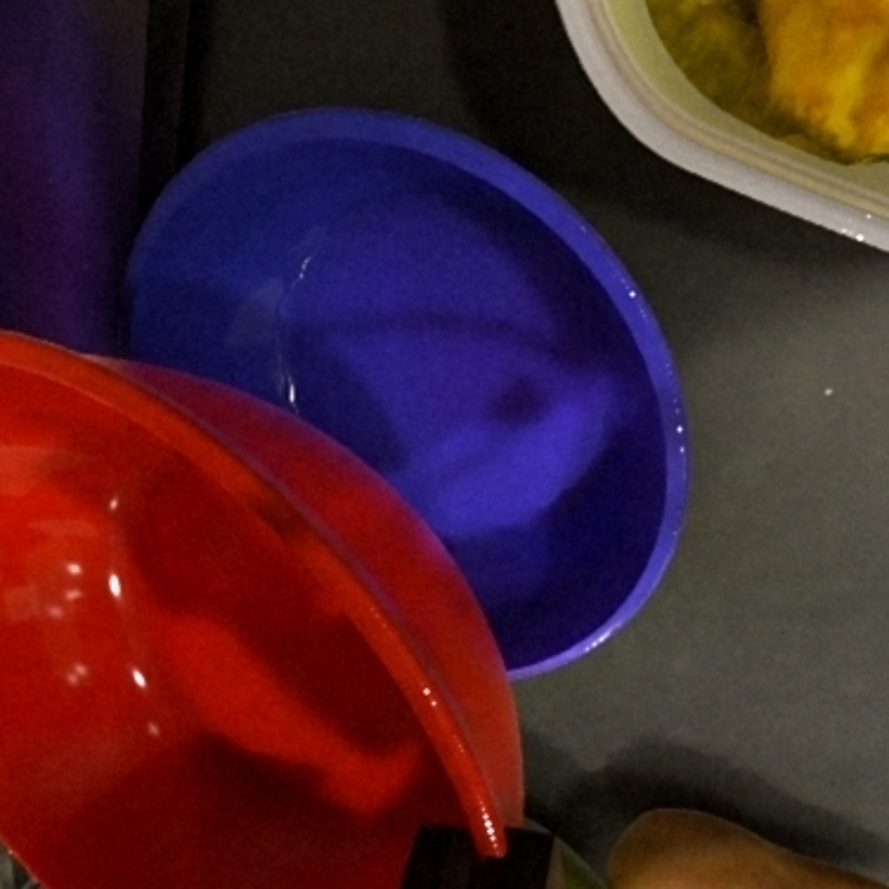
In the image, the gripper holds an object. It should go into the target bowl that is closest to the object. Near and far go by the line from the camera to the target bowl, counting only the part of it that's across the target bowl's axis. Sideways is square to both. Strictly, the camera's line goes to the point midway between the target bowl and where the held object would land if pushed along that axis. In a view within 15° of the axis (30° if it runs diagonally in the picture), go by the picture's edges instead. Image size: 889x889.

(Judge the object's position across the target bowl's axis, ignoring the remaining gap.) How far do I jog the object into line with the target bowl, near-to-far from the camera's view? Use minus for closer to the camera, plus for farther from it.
-17 mm
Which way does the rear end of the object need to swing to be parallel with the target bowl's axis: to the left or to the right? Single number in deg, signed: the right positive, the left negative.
12
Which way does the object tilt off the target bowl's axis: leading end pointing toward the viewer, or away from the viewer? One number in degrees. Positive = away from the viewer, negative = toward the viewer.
7
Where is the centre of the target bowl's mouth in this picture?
[373, 475]
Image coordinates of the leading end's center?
[289, 645]
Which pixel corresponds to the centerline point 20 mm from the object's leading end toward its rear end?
[227, 695]
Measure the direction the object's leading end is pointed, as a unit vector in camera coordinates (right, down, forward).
[0.46, -0.45, 0.76]
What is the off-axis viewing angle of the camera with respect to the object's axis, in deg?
51
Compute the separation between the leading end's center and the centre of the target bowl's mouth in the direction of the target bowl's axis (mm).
42
